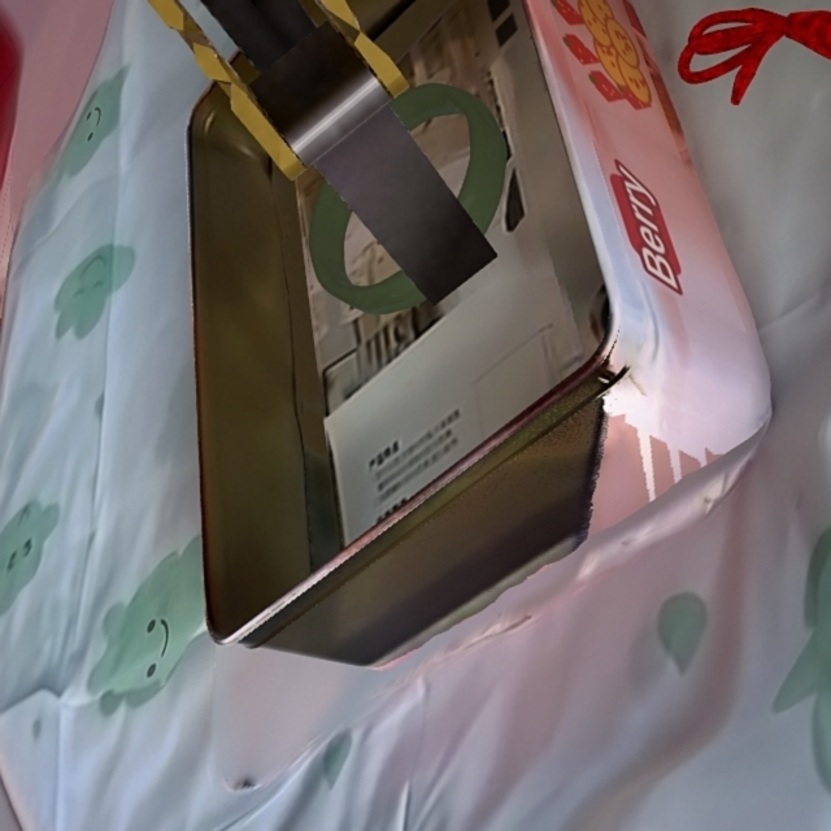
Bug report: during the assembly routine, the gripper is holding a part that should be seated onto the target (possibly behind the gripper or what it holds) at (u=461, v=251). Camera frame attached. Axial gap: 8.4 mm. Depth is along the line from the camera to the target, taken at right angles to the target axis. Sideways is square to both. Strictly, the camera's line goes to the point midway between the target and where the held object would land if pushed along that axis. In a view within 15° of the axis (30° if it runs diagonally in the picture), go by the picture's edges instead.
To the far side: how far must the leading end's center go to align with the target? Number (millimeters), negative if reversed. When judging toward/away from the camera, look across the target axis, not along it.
-17
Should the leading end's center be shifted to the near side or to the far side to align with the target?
near side
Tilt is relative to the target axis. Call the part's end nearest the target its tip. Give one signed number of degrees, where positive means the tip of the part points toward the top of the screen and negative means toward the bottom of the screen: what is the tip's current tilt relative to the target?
-6
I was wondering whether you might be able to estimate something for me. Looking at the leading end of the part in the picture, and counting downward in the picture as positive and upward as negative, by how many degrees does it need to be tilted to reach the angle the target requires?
-6°
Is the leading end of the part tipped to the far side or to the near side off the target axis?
far side
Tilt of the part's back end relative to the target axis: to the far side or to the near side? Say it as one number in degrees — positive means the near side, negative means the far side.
4
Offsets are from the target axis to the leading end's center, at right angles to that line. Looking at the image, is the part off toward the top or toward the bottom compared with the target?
It's off toward the top of the image.
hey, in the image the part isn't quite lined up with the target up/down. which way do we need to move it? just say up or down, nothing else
down
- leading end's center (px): (418, 208)
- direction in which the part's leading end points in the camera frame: [0.68, 0.35, 0.64]
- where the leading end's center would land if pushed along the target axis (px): (440, 219)
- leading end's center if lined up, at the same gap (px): (439, 241)
